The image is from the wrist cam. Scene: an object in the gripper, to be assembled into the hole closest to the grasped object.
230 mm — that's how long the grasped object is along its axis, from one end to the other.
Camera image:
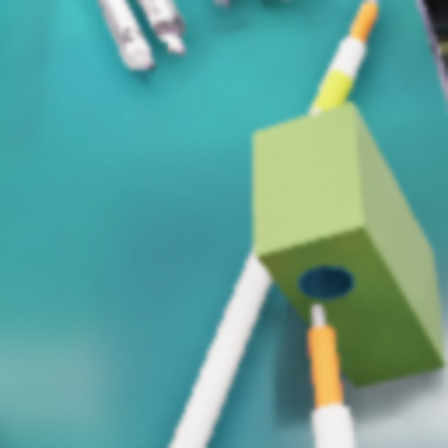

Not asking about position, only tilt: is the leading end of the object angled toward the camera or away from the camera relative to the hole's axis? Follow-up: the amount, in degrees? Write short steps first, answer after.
If it were straight, the object would be seen about 56° from end-on
It's seen about 56° from end-on
Its tail end leans 56 - 56 = 0°
=> 0 deg

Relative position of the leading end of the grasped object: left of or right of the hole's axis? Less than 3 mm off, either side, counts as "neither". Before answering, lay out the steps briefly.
Leading end at [317, 307], hole at [326, 283]
Gap along the axis ≈ 2.5 mm
Pushed straight in, it lands at [317, 297]
Its miss has a component of 10.1 px left
Scale that way ≈ 4.83 px/mm
Offset = 10.1 / 4.83 = 2.1 mm
=> neither

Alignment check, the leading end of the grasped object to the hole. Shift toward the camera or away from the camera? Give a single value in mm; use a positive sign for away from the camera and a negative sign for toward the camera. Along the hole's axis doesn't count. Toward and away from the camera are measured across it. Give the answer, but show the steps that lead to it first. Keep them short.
Leading end at [317, 307], hole at [326, 283]
Gap along the axis ≈ 2.5 mm
Pushed straight in, it lands at [317, 297]
Its miss has a component of 14.3 px away from the camera
Scale that way ≈ 2.79 px/mm
Offset = 14.3 / 2.79 = 5.1 mm
=> -5.1

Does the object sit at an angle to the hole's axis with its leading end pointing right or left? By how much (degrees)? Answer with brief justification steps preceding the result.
Leading end at [317, 307]
20 mm back along its center line: [328, 390]
If it were straight, that would be at [321, 390]
The difference has a component of 6.8 px right
At about 5.04 px/mm, that's 6.8 / 5.04 = 1.3 mm
Its tail end leans asin(1.3 / 20) = 4° that way, so its leading end points left
=> left, 4 deg
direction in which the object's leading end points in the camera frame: [-0.10, -0.87, 0.48]
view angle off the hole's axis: 54 deg
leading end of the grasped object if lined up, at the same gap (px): [327, 292]
